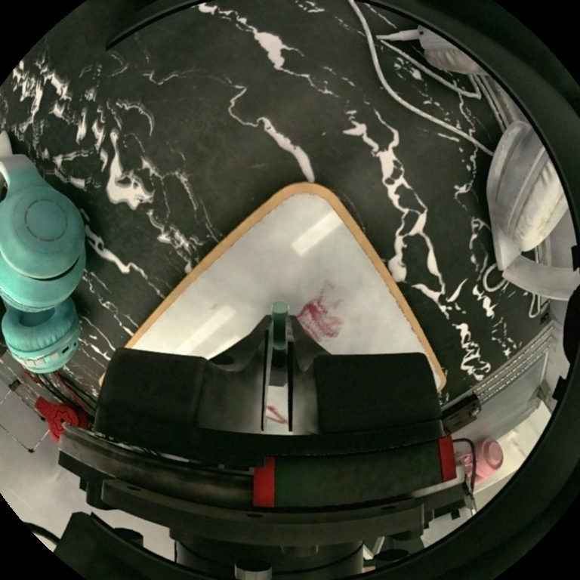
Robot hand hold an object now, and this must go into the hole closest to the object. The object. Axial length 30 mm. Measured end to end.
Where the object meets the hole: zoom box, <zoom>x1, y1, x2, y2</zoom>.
<zoom>220, 290, 320, 390</zoom>
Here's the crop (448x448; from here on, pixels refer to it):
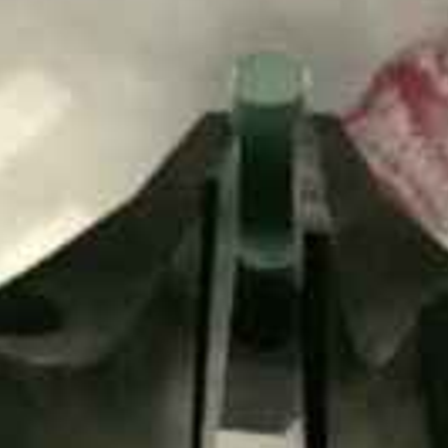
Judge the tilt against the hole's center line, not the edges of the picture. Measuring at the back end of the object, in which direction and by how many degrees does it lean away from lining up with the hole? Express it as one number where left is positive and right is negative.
+5°
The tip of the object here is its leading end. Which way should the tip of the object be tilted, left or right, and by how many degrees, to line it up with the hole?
Left, 5 degrees
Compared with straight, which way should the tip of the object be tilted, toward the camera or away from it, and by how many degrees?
Away from the camera, 12°
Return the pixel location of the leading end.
[269, 240]
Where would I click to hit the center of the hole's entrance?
[263, 310]
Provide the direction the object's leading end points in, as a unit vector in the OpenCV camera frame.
[-0.02, 0.85, 0.52]
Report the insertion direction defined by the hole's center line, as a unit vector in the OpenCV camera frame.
[-0.10, 0.71, 0.70]
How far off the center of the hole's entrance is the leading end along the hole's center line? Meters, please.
0.0209 m
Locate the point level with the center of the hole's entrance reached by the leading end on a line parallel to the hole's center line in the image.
[261, 310]
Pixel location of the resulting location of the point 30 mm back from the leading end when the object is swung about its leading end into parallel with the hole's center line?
[285, 110]
